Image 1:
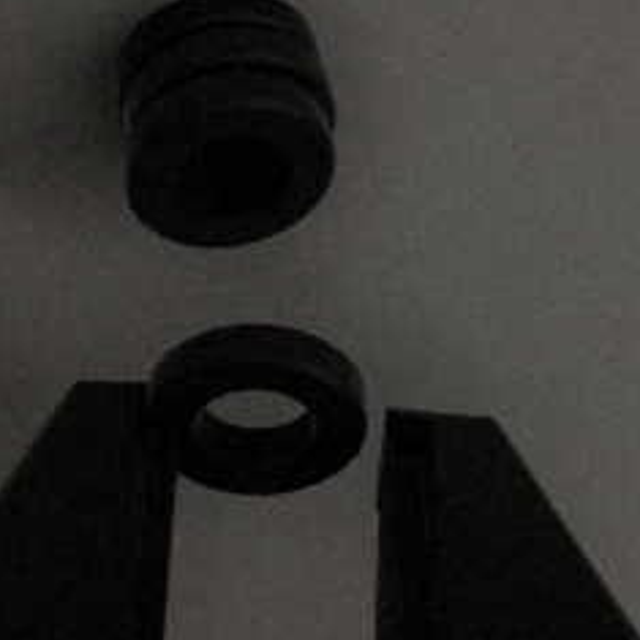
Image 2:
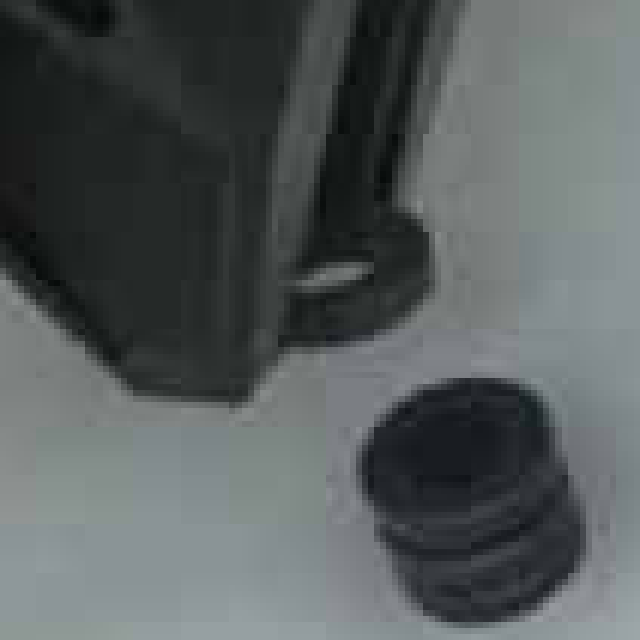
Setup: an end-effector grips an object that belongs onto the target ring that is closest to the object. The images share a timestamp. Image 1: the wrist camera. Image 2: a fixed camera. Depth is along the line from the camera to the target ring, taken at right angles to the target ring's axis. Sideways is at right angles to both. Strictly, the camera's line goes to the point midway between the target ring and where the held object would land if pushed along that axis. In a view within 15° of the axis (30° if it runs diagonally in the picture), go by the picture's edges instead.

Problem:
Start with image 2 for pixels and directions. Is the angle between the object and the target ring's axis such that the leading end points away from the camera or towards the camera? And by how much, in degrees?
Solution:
towards, 10°

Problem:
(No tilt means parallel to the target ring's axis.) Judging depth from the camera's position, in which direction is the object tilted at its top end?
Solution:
Away from the camera's position

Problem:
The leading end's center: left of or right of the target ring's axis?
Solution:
left

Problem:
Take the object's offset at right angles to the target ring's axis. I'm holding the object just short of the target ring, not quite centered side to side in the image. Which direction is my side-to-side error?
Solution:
Leftward.

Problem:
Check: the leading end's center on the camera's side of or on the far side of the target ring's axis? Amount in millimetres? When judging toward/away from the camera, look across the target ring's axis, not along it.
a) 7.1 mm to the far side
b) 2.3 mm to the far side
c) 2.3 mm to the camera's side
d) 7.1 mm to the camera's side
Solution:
b
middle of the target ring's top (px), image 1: [232, 179]
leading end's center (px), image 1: [256, 391]
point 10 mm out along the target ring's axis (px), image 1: [272, 347]
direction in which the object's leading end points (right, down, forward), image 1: [0.01, -0.74, 0.68]
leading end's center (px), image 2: [337, 293]
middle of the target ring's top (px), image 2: [454, 445]
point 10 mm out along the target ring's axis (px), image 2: [396, 299]
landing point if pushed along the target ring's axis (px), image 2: [394, 433]
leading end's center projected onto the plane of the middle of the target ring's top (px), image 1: [219, 230]
